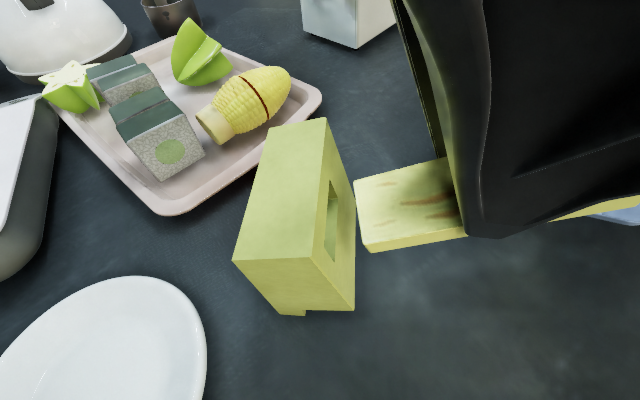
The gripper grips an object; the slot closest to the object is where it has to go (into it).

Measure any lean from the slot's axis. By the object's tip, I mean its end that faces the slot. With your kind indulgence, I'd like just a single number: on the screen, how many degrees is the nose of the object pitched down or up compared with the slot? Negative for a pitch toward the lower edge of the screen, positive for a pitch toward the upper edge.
-7°
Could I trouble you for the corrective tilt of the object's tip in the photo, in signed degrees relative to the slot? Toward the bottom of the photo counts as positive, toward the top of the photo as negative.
-7°
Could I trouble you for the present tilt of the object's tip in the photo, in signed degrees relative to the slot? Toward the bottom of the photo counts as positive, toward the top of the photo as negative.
+7°
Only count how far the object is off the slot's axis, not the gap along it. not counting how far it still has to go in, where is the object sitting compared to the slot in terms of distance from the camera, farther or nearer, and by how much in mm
farther, 6.2 mm
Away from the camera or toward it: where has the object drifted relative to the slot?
Away from it
